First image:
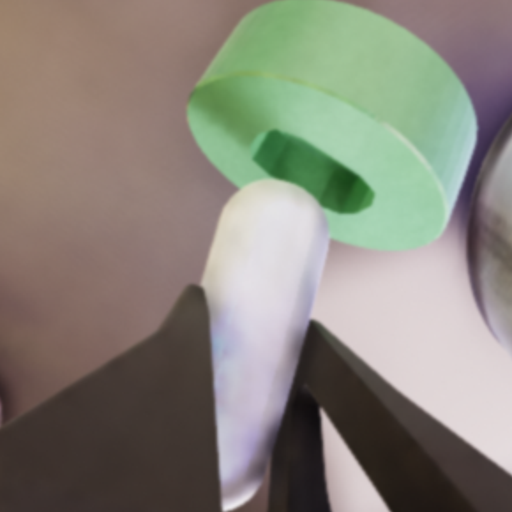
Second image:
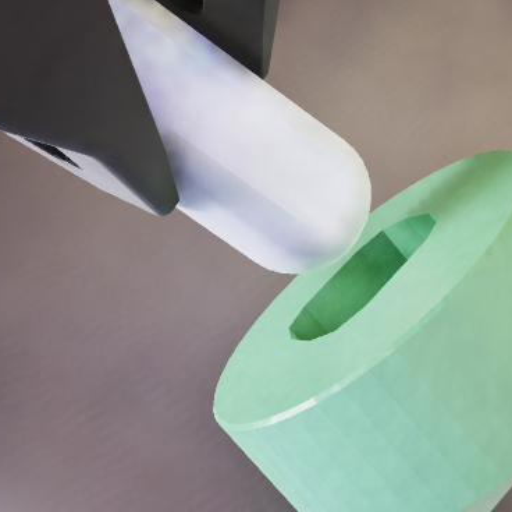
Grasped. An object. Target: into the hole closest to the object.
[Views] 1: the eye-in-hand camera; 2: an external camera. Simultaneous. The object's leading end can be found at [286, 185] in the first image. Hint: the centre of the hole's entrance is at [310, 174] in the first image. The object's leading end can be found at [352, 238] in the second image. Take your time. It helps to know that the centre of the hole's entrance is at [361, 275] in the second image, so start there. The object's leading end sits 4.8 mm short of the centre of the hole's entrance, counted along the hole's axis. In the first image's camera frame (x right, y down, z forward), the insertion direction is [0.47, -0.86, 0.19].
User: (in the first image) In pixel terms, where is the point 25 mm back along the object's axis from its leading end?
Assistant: [255, 299]

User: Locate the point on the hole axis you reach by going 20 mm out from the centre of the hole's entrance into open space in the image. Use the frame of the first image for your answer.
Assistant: [269, 253]

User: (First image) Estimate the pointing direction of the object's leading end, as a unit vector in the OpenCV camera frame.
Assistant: [0.27, -0.96, 0.10]

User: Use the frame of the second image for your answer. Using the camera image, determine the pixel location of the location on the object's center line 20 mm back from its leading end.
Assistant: [250, 165]

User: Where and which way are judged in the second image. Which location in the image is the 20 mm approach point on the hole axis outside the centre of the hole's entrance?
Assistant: [278, 177]

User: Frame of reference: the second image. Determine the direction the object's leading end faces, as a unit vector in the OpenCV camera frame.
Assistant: [0.80, 0.58, 0.15]

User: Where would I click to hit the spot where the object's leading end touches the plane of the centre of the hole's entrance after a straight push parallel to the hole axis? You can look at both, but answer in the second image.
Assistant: [371, 260]

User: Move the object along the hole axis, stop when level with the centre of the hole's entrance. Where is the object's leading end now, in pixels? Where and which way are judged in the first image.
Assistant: [295, 168]

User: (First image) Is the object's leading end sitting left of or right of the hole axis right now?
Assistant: left

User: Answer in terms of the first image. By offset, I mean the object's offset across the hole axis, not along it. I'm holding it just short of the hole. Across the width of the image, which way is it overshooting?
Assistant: To the left.

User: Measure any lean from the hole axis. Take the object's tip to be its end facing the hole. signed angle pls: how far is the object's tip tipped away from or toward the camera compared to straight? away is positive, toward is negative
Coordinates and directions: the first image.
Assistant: -6°

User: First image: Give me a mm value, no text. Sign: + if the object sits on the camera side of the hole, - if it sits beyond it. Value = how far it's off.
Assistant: -0.7

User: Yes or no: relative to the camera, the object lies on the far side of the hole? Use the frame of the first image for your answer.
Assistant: Yes

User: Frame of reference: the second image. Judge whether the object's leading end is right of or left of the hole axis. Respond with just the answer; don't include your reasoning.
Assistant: right

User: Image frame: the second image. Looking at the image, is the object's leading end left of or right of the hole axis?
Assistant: right

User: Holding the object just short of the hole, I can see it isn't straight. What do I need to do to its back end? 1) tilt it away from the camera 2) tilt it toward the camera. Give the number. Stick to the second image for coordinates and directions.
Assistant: 1

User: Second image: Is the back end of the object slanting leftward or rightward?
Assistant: It slants leftward.

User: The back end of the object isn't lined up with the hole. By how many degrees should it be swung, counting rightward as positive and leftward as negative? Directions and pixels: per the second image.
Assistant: +14°
